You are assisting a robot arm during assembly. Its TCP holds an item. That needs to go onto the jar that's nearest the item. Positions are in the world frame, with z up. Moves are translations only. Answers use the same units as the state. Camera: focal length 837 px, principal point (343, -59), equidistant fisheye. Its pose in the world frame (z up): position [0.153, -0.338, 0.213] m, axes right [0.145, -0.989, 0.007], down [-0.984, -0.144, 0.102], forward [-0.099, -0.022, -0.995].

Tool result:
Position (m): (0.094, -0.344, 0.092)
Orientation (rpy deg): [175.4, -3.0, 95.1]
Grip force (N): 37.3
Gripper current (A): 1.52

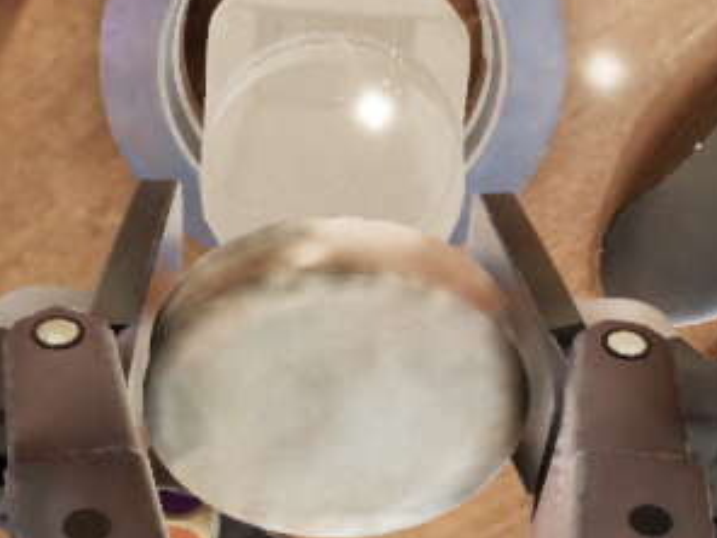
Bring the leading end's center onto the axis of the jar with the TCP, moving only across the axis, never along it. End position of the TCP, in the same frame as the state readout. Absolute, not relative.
(0.110, -0.341, 0.092)
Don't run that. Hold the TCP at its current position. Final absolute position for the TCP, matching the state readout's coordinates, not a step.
(0.094, -0.344, 0.092)
